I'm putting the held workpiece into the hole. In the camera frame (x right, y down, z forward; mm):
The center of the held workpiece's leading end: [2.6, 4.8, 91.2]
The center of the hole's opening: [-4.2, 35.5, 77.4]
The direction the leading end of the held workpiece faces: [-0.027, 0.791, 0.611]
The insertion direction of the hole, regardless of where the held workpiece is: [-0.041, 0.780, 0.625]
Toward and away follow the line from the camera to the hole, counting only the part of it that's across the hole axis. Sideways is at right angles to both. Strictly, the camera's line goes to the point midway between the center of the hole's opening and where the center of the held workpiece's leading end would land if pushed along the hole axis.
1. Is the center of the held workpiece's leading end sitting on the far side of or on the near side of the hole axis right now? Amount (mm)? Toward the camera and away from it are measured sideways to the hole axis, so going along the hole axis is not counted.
Far side, 30.2 mm
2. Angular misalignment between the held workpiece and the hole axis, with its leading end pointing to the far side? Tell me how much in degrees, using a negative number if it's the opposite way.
-1
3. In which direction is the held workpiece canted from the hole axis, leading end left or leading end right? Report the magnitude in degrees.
Right, 1°
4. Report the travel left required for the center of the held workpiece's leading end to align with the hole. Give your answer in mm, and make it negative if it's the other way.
5.0
